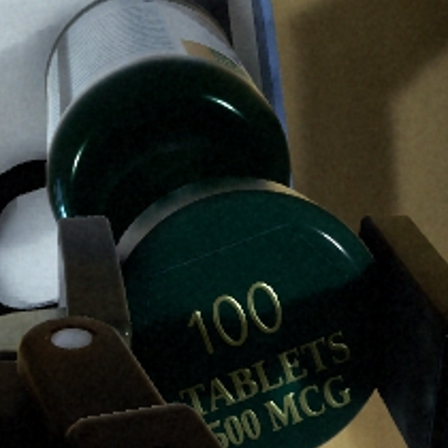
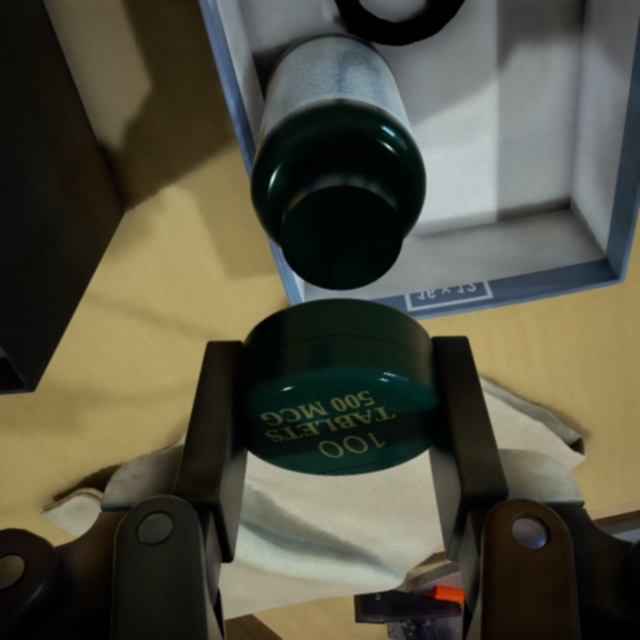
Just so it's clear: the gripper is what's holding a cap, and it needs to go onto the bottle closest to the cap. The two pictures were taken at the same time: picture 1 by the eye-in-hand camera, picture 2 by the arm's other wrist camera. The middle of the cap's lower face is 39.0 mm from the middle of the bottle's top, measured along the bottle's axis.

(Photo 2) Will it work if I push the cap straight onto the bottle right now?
No. Tilt the cap's tail end 12 deg to the near side, pivoting on its leading end. Shift the cap 0.27 cm right and 0.39 cm to the near side. Then slide it straight on.
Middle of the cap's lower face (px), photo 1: (230, 303)
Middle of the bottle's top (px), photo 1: (183, 228)
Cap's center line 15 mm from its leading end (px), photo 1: (247, 329)
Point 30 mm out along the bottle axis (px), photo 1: (204, 300)
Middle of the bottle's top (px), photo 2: (341, 241)
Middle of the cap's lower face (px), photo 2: (336, 358)
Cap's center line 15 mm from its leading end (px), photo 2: (339, 422)
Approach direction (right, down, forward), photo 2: [-0.01, -0.63, 0.77]
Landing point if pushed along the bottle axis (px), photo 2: (332, 254)
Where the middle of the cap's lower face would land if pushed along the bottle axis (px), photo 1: (197, 208)
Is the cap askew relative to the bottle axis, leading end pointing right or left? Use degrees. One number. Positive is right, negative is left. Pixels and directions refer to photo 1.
-4
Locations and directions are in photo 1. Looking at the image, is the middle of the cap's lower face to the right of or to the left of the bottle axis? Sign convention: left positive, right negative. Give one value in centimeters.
-0.36
